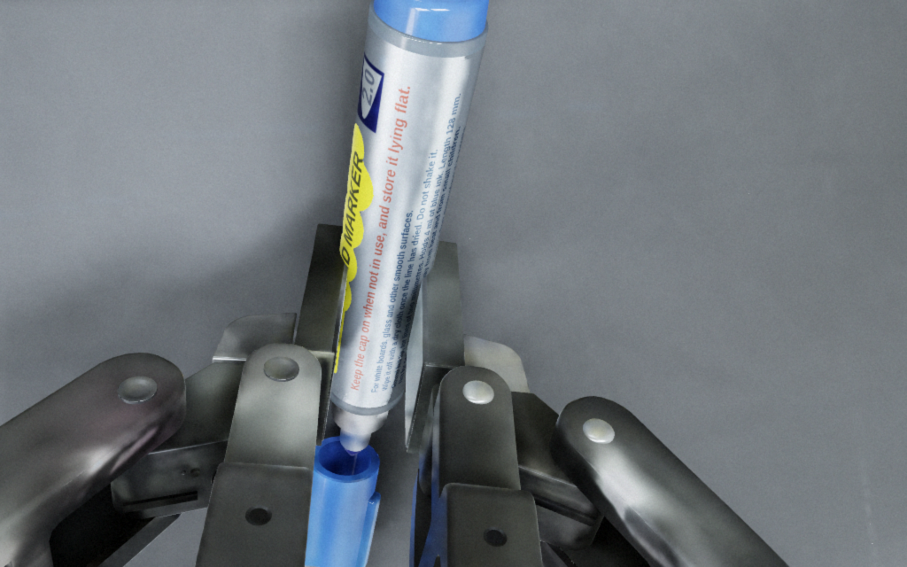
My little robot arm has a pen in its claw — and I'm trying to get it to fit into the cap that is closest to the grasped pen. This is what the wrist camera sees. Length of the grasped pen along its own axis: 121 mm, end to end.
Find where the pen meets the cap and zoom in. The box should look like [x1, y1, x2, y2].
[290, 340, 440, 490]
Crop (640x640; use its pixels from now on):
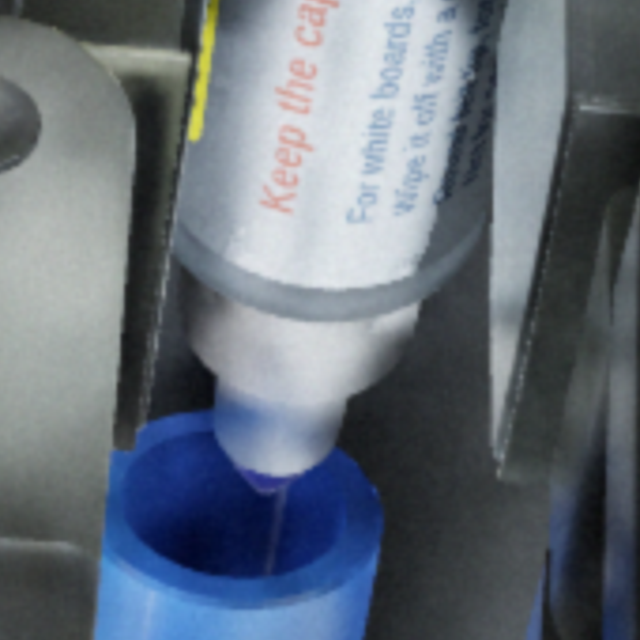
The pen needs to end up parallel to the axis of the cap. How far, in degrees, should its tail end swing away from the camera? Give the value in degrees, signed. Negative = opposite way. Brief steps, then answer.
If it were straight, the pen would be seen about 52° from end-on
It's seen about 34° from end-on
Its tail end leans 52 - 34 = 18° nearer to the camera, so its leading end points further from the camera
So: 18
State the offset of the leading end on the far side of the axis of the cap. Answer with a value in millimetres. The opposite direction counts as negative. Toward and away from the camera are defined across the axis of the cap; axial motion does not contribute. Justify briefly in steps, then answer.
Leading end at [265, 484], cap at [233, 502]
Gap along the axis ≈ 1.6 mm
Pushed straight in, it lands at [261, 507]
Its miss has a component of 1.0 px nearer to the camera
Scale that way ≈ 11.13 px/mm
Offset = 1.0 / 11.13 = 0.1 mm
So: -0.1
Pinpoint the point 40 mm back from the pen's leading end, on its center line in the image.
[345, 27]
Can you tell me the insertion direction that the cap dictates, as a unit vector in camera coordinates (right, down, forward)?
[-0.19, 0.89, 0.42]
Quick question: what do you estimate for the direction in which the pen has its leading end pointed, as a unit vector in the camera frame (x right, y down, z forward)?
[-0.19, 0.71, 0.67]
